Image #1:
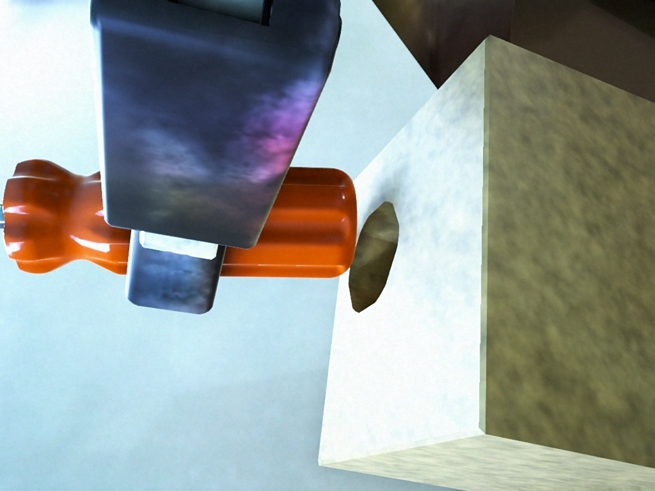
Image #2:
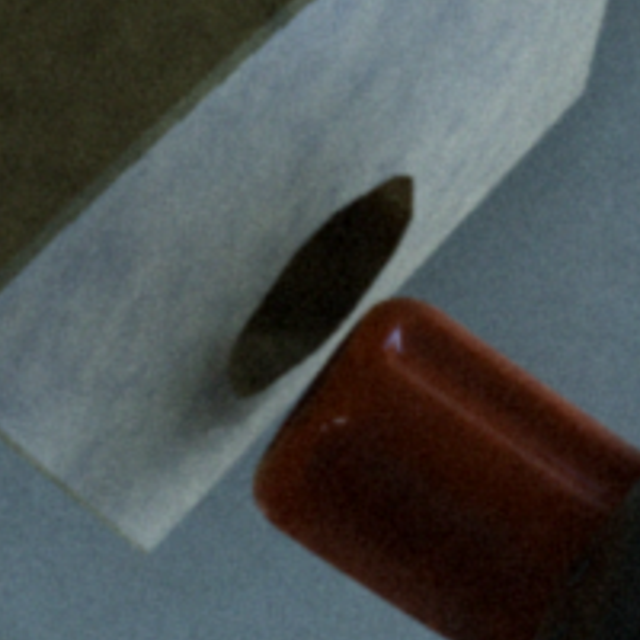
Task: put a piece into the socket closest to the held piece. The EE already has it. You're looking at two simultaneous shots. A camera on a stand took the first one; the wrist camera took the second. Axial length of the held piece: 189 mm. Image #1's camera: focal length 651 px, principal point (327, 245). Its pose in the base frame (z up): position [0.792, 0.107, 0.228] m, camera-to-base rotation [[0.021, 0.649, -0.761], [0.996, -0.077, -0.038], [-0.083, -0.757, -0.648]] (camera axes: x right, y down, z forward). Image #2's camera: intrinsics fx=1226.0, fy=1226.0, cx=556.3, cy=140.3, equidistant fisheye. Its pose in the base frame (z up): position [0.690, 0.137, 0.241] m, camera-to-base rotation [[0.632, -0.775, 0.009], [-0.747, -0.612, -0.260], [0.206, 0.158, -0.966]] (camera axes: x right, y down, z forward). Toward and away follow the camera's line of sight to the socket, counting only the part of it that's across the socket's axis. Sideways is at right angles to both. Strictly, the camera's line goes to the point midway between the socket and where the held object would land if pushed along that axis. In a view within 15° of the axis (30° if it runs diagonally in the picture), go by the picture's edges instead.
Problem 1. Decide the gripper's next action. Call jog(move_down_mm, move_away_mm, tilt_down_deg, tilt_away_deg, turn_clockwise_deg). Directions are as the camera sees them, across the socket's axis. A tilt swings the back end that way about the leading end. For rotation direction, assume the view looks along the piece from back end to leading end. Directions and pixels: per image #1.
jog(7.0, -5.7, -15, -10, 0)
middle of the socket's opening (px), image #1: (371, 256)
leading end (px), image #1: (351, 223)
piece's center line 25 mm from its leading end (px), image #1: (258, 221)
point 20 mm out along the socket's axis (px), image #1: (301, 237)
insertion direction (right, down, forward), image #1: [0.92, 0.26, 0.29]
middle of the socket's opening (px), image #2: (324, 289)
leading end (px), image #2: (311, 388)
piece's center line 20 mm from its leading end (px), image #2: (465, 495)
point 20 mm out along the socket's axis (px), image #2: (467, 407)
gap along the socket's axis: 6.1 mm
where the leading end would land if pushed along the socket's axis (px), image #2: (270, 352)
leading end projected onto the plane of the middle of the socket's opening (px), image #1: (372, 229)

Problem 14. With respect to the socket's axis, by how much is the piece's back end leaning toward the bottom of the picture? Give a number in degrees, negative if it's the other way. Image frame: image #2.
-5

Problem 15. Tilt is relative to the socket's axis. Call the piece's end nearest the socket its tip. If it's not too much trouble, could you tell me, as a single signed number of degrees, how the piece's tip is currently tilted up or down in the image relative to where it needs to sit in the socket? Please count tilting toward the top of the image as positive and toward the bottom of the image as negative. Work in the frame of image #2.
-5°
